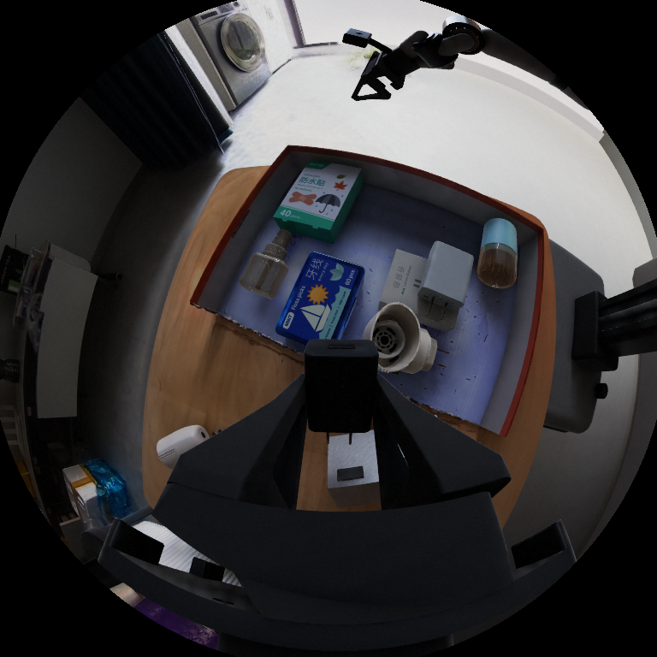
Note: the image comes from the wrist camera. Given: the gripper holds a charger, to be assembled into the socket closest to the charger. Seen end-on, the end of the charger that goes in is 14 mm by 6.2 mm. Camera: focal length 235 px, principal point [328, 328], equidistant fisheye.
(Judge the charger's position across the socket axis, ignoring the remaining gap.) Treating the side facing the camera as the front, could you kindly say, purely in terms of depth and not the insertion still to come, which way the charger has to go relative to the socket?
Toward the front

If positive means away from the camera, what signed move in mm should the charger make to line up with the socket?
-1.7 mm

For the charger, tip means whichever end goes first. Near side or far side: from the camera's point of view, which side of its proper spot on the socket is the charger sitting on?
Far side

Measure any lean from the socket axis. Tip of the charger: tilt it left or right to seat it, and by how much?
Right by 14°

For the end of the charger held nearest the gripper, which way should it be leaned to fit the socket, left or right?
left

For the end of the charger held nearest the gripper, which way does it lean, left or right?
right

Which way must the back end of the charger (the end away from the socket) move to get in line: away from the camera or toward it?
Toward it

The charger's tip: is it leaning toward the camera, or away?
toward
